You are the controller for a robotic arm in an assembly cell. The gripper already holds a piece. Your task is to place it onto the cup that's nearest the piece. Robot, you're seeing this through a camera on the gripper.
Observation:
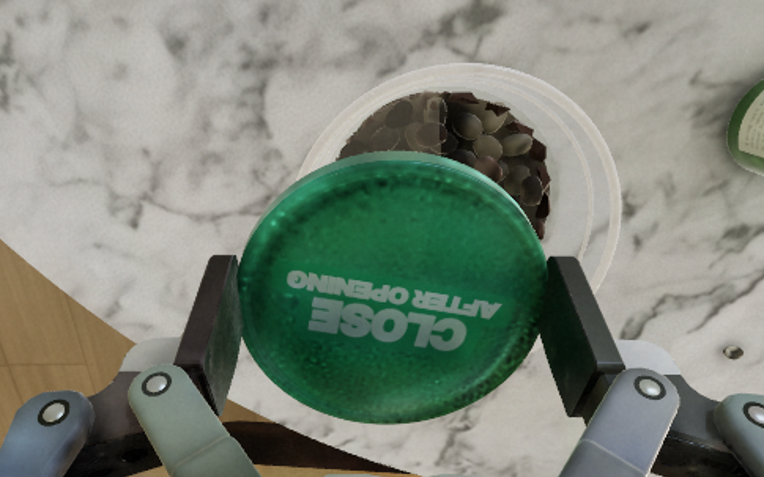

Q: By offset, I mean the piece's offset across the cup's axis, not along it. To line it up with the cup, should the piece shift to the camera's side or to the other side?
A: the camera's side
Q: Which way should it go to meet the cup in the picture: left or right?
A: Right
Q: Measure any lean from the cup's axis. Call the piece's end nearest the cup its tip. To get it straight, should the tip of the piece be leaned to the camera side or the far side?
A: Lean it 6° to the far side.
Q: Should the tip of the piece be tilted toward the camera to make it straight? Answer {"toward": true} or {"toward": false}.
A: {"toward": false}
